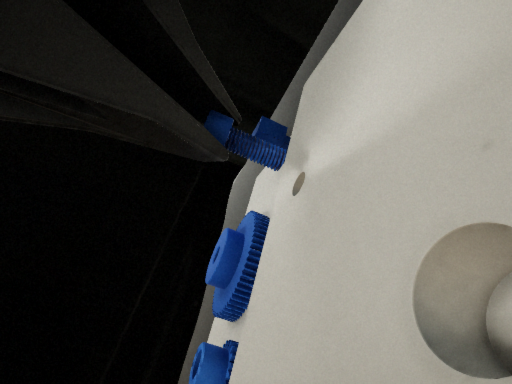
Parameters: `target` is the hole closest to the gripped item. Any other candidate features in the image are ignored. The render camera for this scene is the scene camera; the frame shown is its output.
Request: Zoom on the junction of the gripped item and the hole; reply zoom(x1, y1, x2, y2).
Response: zoom(180, 70, 350, 240)
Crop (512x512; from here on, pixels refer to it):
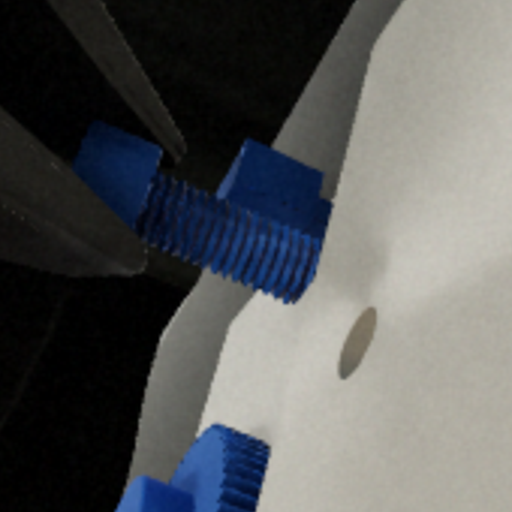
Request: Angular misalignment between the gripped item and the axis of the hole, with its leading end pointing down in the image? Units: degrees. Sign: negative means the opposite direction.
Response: -1.3
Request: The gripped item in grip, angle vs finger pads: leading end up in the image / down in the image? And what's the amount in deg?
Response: 0.3 degrees up
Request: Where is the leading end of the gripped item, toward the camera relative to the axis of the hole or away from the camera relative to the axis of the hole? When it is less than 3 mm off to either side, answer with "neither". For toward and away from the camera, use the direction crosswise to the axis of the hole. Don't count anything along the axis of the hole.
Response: neither
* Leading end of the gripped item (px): (305, 273)
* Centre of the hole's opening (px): (356, 342)
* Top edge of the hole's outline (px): (372, 307)
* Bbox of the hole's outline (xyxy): [337, 307, 375, 378]
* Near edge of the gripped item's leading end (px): (313, 275)
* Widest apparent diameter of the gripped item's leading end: 73 px
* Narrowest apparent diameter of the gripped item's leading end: 16 px
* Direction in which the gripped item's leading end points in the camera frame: [0.92, 0.35, 0.19]
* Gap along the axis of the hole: 9.0 mm
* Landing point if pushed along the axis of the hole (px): (374, 303)
